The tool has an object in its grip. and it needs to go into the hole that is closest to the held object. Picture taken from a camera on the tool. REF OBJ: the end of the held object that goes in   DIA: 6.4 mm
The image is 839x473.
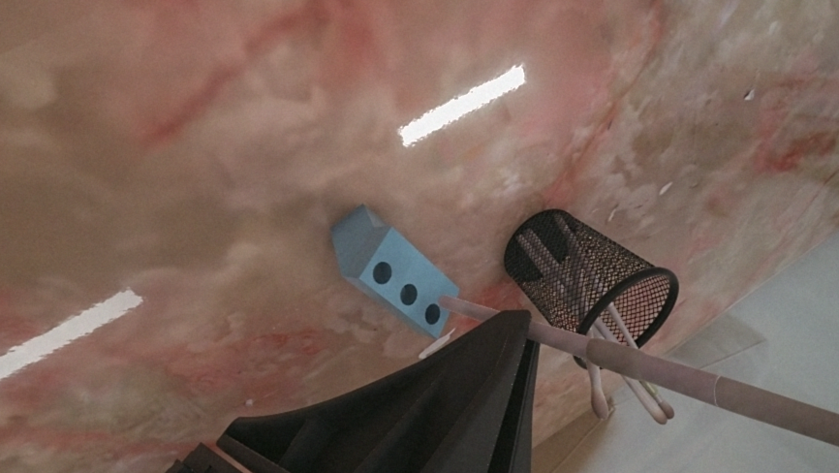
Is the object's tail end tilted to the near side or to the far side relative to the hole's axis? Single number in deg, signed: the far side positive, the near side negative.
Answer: -4
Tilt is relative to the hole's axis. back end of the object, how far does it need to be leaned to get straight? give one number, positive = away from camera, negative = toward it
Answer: +4°
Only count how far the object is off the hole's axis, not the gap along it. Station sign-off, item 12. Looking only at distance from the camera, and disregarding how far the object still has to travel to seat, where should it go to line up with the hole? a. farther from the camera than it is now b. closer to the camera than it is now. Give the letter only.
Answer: b
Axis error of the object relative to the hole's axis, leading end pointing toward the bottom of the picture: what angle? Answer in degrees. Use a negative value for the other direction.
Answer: -5
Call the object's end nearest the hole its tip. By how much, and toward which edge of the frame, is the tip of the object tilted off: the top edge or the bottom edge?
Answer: 5° toward the top edge
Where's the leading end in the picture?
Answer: [440, 300]
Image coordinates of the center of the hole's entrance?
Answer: [408, 294]
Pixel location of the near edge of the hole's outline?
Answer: [400, 293]
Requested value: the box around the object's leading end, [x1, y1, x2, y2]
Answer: [436, 294, 444, 305]
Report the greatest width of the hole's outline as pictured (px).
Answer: 22
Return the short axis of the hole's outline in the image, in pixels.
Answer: 17
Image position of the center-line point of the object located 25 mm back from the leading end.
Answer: [474, 311]
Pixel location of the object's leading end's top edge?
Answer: [441, 294]
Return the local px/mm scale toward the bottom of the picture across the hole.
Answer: 1.9
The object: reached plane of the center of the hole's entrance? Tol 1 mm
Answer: no
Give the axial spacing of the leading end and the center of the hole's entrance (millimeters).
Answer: 20.5
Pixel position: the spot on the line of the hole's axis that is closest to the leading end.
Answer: [434, 299]
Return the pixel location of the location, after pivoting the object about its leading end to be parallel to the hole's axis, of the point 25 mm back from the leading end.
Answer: [478, 307]
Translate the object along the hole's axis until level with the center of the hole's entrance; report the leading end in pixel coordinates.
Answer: [415, 295]
